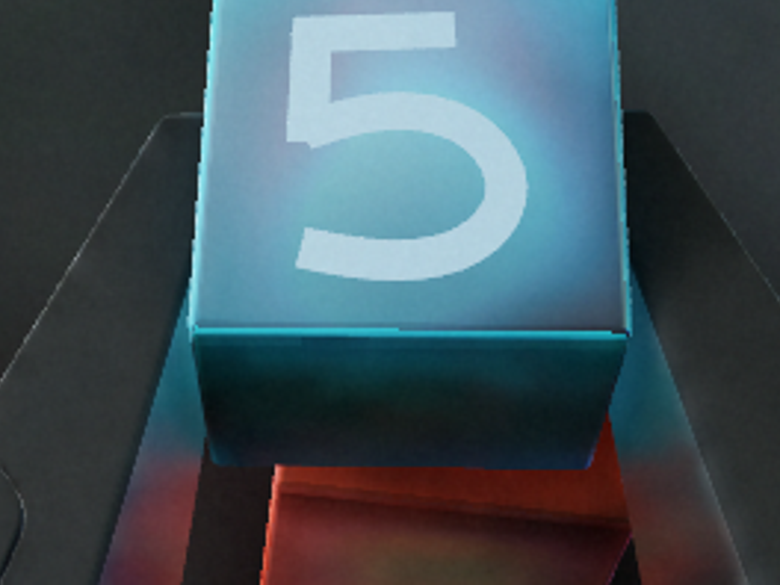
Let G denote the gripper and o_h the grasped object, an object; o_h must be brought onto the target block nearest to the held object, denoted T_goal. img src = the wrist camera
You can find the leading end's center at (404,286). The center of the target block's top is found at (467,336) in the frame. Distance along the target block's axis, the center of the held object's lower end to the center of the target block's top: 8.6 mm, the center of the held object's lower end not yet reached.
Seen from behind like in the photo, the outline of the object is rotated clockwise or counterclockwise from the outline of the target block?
counterclockwise

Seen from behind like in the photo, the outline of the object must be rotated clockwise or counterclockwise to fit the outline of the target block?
clockwise

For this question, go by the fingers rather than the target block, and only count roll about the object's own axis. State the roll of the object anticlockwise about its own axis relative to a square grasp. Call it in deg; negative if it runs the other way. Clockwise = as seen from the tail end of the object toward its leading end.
-1.7

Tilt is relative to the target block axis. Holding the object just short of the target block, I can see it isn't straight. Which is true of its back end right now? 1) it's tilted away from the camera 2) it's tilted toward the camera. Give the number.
2

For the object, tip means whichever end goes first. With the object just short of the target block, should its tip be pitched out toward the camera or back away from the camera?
Out toward the camera

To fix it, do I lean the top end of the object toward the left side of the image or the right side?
Right side

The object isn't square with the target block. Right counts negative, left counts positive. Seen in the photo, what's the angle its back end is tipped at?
3.0°

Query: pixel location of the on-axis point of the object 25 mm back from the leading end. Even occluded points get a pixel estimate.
(412,158)

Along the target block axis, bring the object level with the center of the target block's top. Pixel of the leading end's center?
(394,333)

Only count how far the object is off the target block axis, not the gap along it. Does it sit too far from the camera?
No.

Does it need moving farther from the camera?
Yes.

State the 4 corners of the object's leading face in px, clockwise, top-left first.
(234,117), (578,123), (592,472), (210,468)
